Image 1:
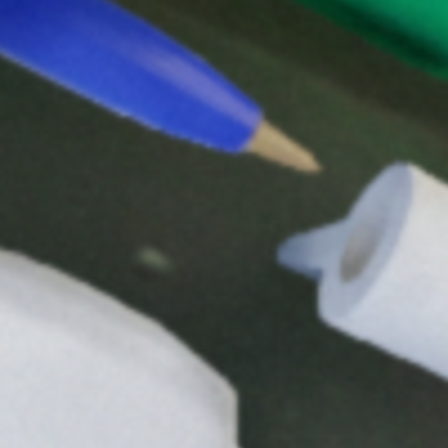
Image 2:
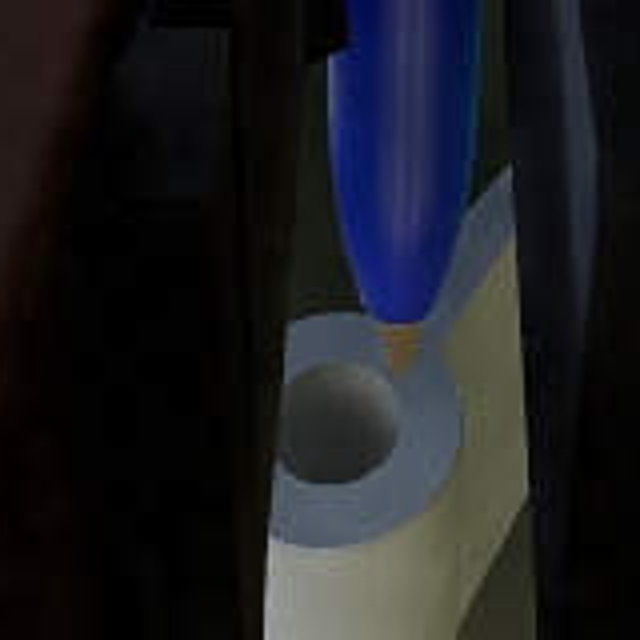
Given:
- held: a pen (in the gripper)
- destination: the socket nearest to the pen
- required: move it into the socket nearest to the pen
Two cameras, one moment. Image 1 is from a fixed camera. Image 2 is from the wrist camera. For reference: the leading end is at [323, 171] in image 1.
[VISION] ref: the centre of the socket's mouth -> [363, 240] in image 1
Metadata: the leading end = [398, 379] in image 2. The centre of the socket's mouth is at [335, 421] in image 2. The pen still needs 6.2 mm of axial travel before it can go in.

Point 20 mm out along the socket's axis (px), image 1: [168, 142]
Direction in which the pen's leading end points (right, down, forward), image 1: [0.80, 0.44, 0.39]
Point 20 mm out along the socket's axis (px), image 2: [328, 202]
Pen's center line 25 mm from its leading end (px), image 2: [403, 79]
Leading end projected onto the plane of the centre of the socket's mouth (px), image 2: [398, 442]
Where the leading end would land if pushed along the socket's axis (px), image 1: [377, 200]

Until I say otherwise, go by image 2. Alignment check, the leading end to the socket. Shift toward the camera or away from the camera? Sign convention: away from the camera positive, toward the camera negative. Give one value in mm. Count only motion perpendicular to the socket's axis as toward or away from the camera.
1.8

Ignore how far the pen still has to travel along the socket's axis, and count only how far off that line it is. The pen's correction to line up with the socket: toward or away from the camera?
Away

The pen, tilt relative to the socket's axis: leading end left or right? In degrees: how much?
Left, 1 deg

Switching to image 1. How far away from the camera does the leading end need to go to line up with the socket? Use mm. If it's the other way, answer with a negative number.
-1.9

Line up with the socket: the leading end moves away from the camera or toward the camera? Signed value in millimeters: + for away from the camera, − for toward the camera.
-1.9
